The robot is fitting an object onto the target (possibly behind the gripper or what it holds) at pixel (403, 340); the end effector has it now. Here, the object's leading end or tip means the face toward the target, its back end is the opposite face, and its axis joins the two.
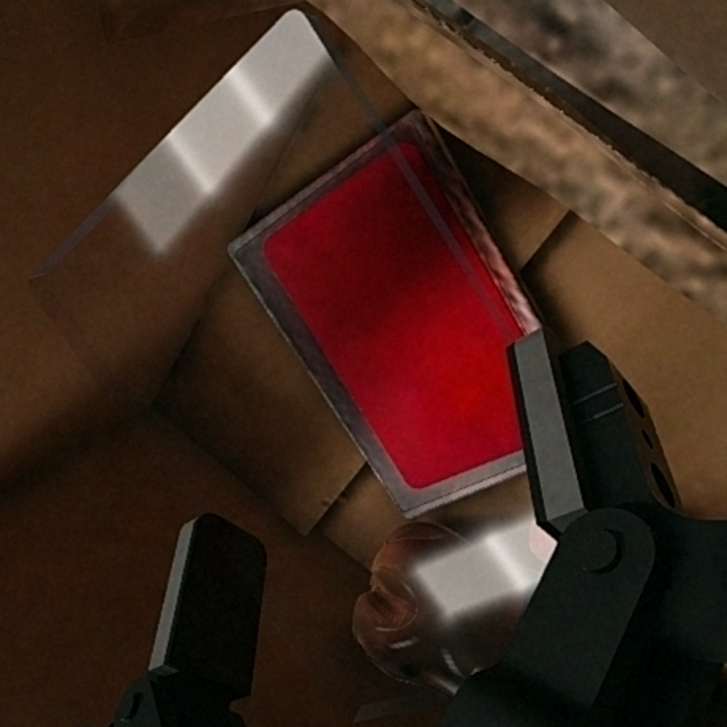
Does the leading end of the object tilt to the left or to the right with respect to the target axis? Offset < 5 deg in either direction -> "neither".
neither
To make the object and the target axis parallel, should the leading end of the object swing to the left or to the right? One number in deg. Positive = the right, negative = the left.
-3.7
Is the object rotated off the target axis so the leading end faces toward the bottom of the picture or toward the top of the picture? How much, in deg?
1.5 deg up
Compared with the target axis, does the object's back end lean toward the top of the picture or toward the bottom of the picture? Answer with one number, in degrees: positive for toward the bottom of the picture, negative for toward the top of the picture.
1.5
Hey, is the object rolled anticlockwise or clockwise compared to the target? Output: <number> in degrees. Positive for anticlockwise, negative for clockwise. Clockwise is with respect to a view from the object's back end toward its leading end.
2.2
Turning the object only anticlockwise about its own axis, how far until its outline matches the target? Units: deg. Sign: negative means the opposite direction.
-2.2
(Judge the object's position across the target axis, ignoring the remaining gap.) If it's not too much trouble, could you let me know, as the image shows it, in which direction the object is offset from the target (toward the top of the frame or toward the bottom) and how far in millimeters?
Toward the top of the frame, 7.9 mm
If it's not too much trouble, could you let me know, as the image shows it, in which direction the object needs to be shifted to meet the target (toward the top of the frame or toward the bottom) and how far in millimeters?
Toward the bottom of the frame, 7.9 mm
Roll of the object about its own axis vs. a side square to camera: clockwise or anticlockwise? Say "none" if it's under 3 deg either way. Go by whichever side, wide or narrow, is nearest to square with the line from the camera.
clockwise
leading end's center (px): (328, 430)
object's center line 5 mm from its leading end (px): (318, 440)
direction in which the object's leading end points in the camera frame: [0.41, -0.37, 0.83]
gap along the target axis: 104.7 mm
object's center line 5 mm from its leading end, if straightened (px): (320, 439)
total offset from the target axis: 12.8 mm
